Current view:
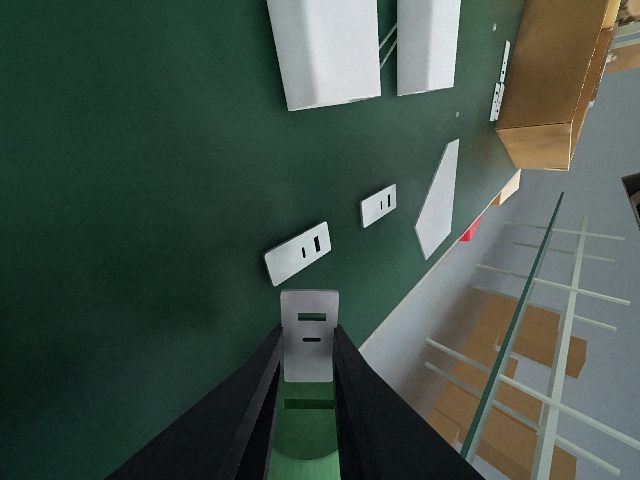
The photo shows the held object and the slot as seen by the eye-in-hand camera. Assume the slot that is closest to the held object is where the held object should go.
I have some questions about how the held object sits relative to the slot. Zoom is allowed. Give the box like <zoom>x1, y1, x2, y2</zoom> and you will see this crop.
<zoom>150, 230, 400, 480</zoom>
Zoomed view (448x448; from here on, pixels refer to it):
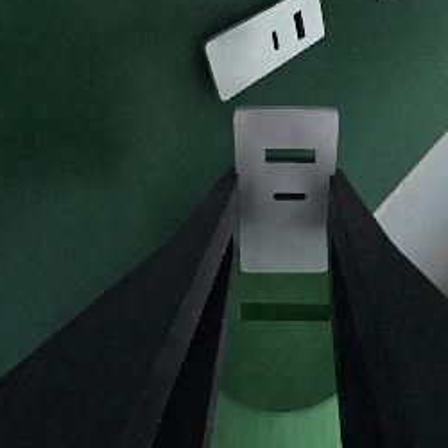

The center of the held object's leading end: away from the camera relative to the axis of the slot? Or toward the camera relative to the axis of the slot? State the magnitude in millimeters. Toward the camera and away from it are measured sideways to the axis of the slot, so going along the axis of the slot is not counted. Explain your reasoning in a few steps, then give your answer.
Leading end at (284, 269), slot at (284, 311)
Gap along the axis ≈ 18.2 mm
Pushed straight in, it lands at (285, 320)
Its miss has a component of 9.0 px toward the camera
Scale that way ≈ 3.42 px/mm
Offset = 9.0 / 3.42 = 2.6 mm
=> toward, 2.6 mm

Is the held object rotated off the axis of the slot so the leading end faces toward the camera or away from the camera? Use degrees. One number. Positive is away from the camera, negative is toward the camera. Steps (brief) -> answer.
If it were straight, the held object would be seen about 43° from end-on
It's seen about 36° from end-on
Its back end leans 43 - 36 = 7° toward the camera, so its leading end points away from the camera
=> 7
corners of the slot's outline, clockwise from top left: (239, 302), (330, 304), (330, 321), (237, 320)
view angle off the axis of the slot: 39°
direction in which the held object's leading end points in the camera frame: [-0.03, 0.92, 0.40]
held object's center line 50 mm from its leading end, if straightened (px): (282, 97)
